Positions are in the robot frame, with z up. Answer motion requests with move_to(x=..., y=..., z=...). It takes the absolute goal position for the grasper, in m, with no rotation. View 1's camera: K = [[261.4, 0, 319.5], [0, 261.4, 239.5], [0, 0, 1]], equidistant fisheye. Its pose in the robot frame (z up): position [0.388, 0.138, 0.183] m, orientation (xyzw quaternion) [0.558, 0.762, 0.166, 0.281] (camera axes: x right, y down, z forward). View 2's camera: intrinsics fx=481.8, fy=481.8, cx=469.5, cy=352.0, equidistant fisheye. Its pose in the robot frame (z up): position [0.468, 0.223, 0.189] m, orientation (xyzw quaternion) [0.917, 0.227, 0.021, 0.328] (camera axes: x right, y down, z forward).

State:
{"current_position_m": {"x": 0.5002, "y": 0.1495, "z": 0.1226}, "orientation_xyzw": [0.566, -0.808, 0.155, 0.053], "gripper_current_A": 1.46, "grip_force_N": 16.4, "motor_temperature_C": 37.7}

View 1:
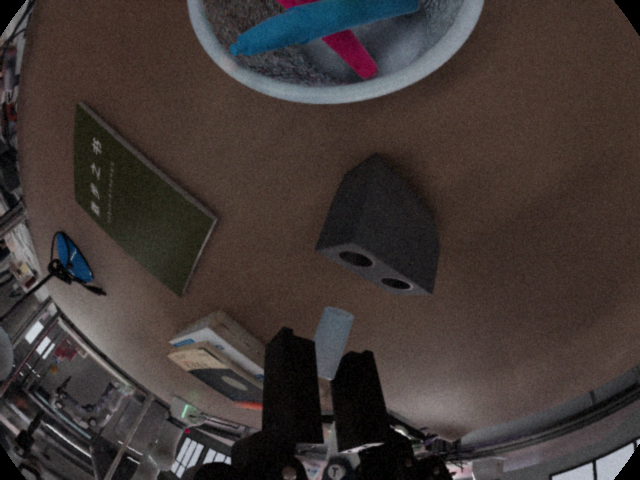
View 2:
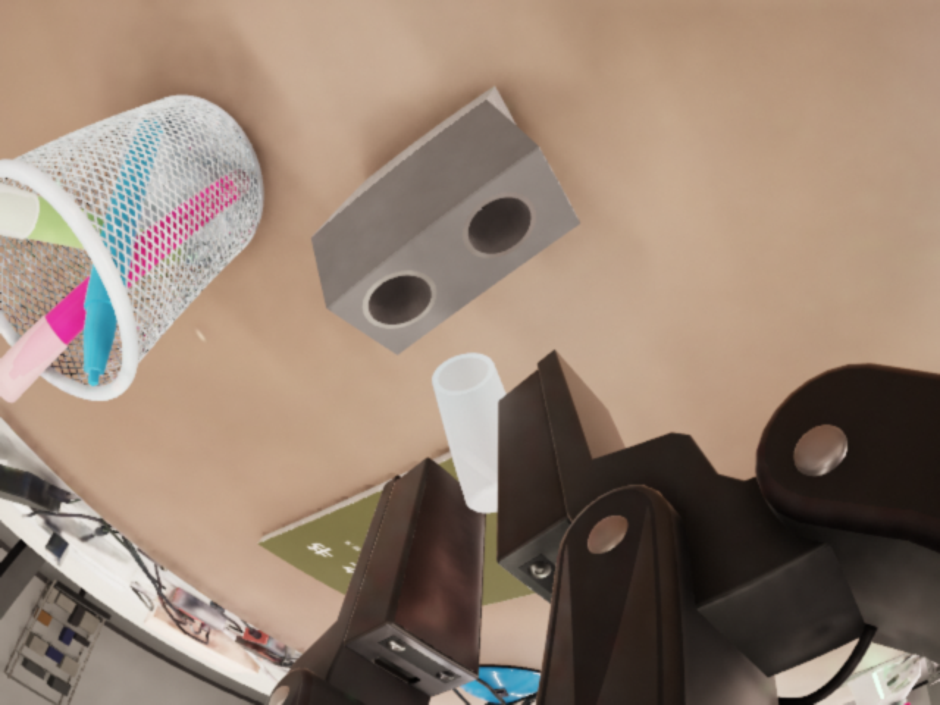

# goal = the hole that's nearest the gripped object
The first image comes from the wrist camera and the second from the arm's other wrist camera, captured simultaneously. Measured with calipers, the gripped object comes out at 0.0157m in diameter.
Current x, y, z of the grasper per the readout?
{"x": 0.5002, "y": 0.1495, "z": 0.1226}
